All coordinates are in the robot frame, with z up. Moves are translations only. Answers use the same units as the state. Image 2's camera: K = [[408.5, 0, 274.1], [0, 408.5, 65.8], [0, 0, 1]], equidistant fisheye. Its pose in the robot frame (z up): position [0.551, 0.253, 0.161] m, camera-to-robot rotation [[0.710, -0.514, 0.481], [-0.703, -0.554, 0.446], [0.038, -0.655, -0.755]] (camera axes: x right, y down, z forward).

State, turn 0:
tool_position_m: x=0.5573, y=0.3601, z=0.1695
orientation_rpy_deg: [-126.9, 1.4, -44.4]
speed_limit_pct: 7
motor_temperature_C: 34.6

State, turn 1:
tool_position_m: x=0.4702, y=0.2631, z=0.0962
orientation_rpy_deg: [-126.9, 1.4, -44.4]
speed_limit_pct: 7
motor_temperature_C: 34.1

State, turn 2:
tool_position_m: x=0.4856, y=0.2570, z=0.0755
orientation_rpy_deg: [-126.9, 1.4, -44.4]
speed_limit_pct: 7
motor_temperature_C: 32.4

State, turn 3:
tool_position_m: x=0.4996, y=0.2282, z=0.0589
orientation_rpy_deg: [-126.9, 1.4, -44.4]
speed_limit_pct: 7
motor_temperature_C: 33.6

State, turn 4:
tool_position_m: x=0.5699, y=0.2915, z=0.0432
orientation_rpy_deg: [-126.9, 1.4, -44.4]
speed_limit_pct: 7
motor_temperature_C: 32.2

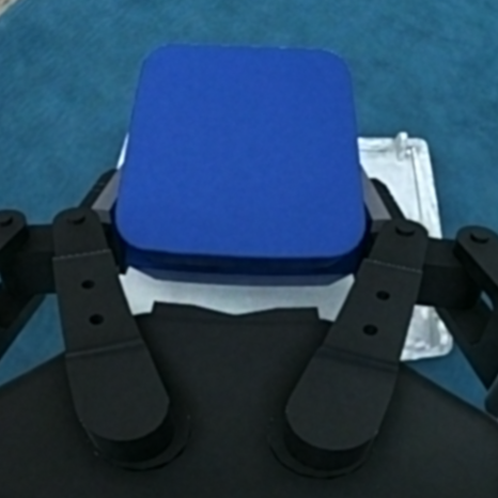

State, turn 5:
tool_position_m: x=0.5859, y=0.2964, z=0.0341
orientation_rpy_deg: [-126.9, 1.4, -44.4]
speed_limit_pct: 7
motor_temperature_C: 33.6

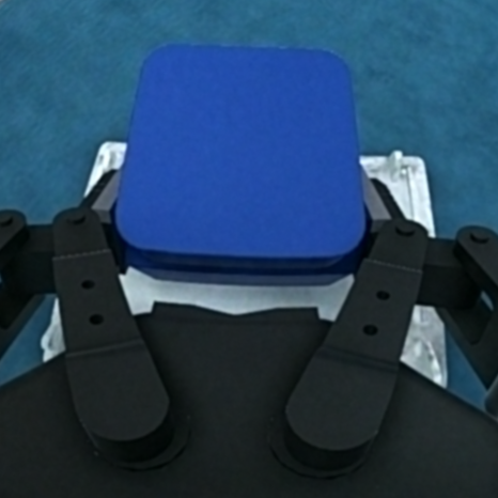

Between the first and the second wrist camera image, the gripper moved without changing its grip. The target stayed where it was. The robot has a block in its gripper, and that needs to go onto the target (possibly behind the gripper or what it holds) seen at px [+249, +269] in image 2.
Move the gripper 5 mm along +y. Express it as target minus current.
x=0.0000, y=0.0050, z=0.0000

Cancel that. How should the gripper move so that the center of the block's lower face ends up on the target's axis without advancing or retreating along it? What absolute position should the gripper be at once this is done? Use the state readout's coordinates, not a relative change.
x=0.5703, y=0.2770, z=0.0341

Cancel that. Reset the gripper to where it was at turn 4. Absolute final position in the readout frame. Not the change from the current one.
x=0.5699, y=0.2915, z=0.0432
